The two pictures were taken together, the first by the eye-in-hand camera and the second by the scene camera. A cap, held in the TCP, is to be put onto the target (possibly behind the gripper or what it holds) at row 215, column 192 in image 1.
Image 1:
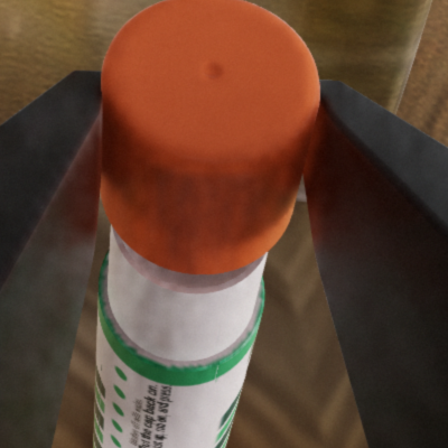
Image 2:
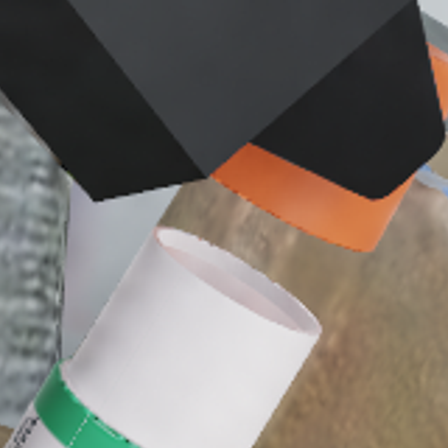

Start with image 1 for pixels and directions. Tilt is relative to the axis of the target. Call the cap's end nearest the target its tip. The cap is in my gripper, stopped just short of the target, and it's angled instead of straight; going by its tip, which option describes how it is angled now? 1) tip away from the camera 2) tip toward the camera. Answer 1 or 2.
1
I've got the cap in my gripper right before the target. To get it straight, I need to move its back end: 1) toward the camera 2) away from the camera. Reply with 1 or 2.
2
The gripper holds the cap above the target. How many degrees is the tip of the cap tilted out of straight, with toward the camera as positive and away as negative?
-2°
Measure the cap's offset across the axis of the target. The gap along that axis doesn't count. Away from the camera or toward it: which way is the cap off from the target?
toward
